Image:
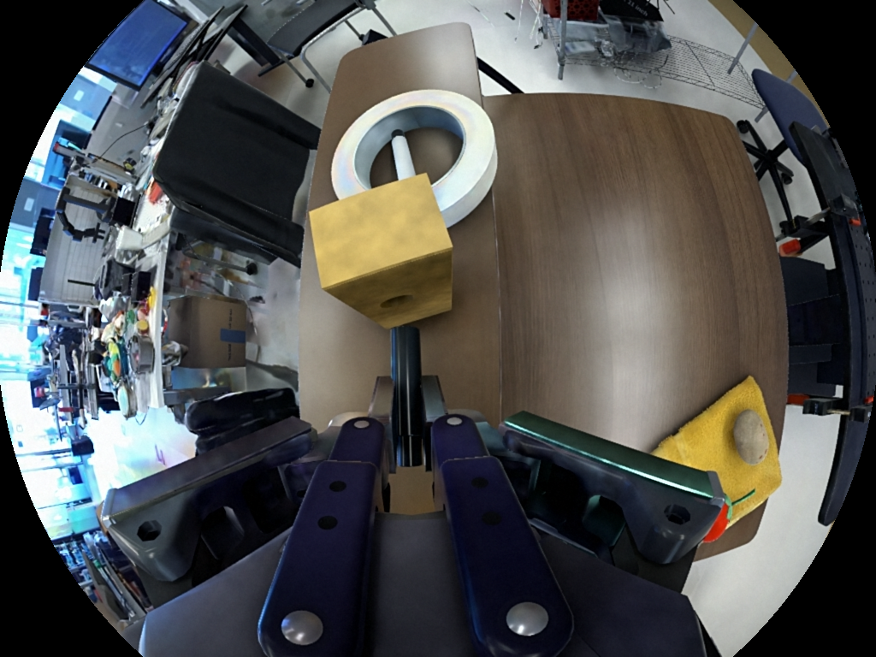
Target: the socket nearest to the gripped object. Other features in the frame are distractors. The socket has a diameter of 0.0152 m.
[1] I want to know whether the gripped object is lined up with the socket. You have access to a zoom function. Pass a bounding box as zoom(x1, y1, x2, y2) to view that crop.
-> zoom(330, 260, 500, 430)
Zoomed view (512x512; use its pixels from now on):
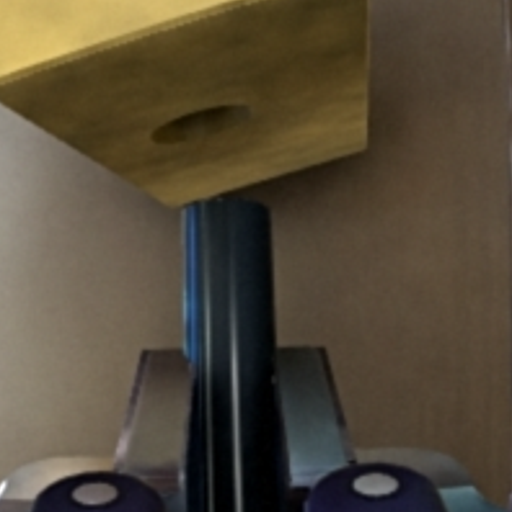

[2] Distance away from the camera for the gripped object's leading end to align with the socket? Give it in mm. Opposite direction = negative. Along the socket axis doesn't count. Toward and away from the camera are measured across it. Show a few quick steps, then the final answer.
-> Leading end at [227, 211], socket at [202, 124]
Gap along the axis ≈ 13.2 mm
Pushed straight in, it lands at [201, 120]
Its miss has a component of 4.2 px toward the camera
Scale that way ≈ 1.82 px/mm
Offset = 4.2 / 1.82 = 2.3 mm
Answer: 2.3

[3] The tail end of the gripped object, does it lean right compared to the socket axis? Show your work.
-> Leading end at [227, 211]
30 mm back along its center line: [234, 434]
If it were straight, that would be at [290, 425]
The difference has a component of 55.1 px left
At about 7.67 px/mm, that's 55.1 / 7.67 = 7.2 mm
Its tail end leans asin(7.2 / 30) = 14° that way, so its leading end points right
Answer: No

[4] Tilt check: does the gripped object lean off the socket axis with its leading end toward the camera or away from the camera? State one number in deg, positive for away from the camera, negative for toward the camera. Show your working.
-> If it were straight, the gripped object would be seen about 81° from end-on
It's seen about 72° from end-on
Its tail end leans 81 - 72 = 9° toward the camera, so its leading end points away from the camera
Answer: 9

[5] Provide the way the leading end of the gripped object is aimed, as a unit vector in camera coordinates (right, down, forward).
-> [-0.05, -0.95, 0.32]

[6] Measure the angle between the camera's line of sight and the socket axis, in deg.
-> 75 deg
